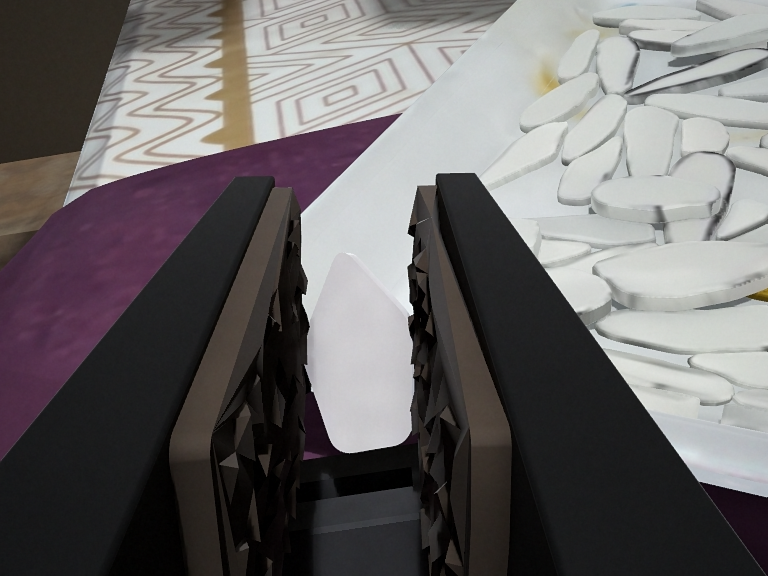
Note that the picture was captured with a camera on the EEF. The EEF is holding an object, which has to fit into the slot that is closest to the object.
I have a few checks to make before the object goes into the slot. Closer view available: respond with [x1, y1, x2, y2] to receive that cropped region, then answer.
[160, 156, 580, 576]
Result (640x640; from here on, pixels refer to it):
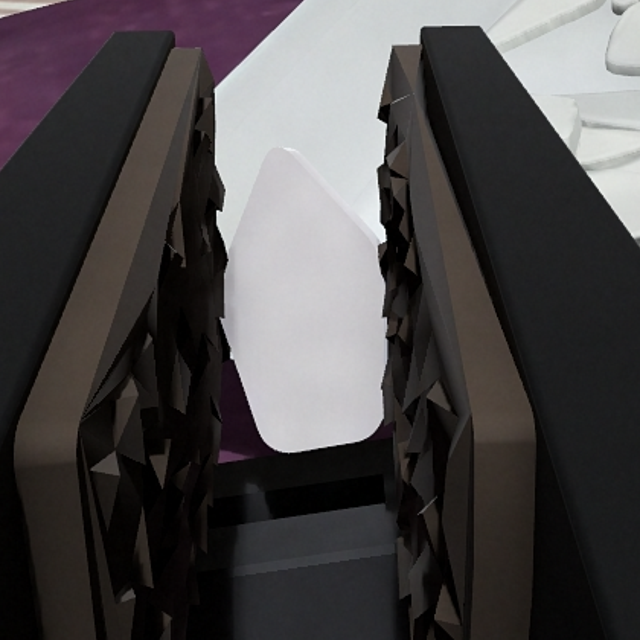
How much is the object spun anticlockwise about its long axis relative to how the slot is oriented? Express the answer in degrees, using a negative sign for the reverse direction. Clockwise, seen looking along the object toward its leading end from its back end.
-7.8
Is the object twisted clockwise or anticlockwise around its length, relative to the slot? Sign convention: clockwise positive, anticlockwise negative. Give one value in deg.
7.8
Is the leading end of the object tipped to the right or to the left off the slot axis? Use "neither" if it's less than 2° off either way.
neither
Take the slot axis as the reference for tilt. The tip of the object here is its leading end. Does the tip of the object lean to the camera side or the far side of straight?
It leans to the camera side, by 6.5°.
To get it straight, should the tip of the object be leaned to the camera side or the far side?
Lean it 6.5° to the far side.
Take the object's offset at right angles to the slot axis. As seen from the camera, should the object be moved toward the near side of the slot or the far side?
far
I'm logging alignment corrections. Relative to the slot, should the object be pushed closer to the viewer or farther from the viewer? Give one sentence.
It should be pushed farther from the viewer.
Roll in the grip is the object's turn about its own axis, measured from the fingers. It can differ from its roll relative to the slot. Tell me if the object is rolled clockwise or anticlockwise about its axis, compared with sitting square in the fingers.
Clockwise
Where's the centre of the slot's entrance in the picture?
(291, 501)
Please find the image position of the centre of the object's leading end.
(327, 442)
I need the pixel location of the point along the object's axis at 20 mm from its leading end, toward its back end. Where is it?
(289, 165)
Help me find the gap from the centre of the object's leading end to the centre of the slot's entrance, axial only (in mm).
5 mm
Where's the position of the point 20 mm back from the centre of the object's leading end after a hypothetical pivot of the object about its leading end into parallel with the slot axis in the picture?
(283, 167)
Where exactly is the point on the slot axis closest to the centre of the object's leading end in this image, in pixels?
(280, 435)
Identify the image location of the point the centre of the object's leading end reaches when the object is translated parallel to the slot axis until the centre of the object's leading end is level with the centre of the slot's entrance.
(339, 511)
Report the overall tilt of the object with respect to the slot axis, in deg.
6.7°
